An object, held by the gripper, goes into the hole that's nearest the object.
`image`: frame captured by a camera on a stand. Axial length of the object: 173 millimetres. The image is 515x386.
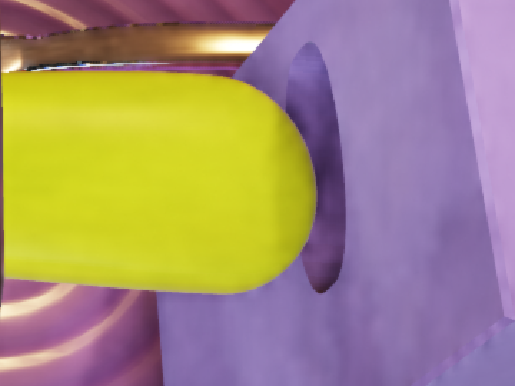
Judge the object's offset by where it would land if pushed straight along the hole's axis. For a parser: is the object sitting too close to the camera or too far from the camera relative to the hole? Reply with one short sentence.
It is too close to the camera.
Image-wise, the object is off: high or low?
Low
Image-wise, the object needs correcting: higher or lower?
Higher
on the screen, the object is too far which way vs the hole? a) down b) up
a
